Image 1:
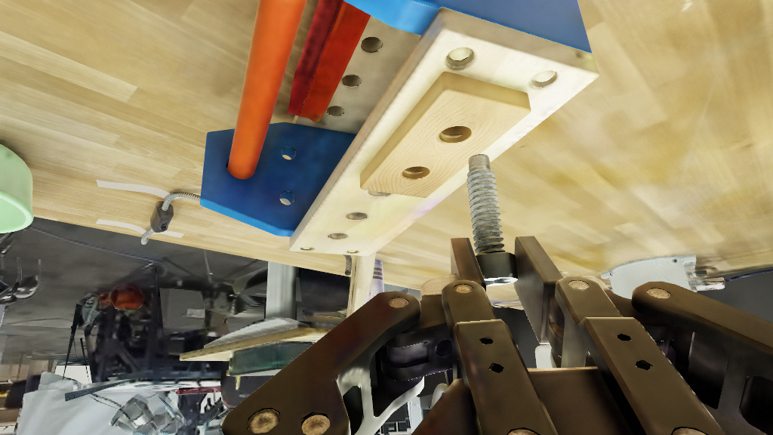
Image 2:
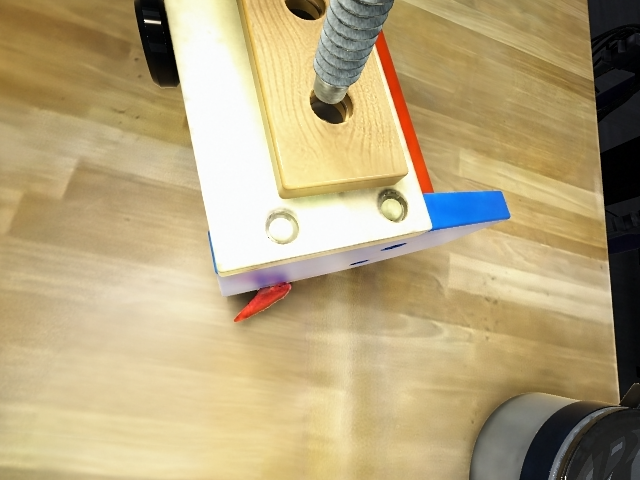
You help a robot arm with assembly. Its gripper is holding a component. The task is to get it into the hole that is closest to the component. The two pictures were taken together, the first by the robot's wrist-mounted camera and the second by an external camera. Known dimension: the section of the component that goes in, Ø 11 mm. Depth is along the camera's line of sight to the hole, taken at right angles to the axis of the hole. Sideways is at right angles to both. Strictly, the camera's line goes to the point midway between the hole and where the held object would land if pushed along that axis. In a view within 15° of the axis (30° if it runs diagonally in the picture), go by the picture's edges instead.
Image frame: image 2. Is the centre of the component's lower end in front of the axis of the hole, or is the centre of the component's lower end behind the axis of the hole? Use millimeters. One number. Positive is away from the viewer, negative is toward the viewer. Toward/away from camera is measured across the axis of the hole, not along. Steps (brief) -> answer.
Image 2: leading end at [328, 91], hole at [331, 103]
Image 1: leading end at [478, 157], hole at [455, 135]
Let g be the gap along the axis, d the offset away from image 2's camera, and s the offset to the right in image 2
s ≈ -2.1 mm
In image 2 it looks 2.1 mm out along the axis: 0.64 g + 0.77 d + 0.01 s = 2.1
In image 1 it looks 8.0 mm across the axis (right is positive): -0.94 d - 0.34 s = 8.0
Solving: g = 12.6 mm, d = -7.8 mm
=> -7.8
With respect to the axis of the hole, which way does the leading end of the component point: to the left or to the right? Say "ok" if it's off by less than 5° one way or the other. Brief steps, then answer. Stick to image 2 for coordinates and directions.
Leading end at [328, 91]
20 mm back along its center line: [354, 20]
If it were straight, that would be at [357, 24]
The difference has a component of 5.0 px to the left
At about 5.15 px/mm, that's 5.0 / 5.15 = 1.0 mm
Its rear end leans asin(1.0 / 20) = 3° that way, so its leading end points to the right
=> ok
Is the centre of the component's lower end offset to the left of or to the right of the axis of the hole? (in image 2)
left
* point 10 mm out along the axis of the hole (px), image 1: [458, 156]
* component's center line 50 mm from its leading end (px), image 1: [493, 279]
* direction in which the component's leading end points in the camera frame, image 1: [-0.05, -0.95, 0.31]
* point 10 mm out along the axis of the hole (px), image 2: [342, 80]
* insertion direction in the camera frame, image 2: [-0.26, 0.23, 0.94]
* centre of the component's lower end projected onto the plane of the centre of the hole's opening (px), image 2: [316, 119]
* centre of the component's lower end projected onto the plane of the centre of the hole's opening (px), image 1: [474, 131]
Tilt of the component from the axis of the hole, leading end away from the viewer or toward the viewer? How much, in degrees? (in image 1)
toward, 3°
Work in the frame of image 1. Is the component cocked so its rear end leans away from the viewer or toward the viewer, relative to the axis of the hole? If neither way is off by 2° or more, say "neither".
away
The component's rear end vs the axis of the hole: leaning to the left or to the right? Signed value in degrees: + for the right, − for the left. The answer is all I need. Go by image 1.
-1
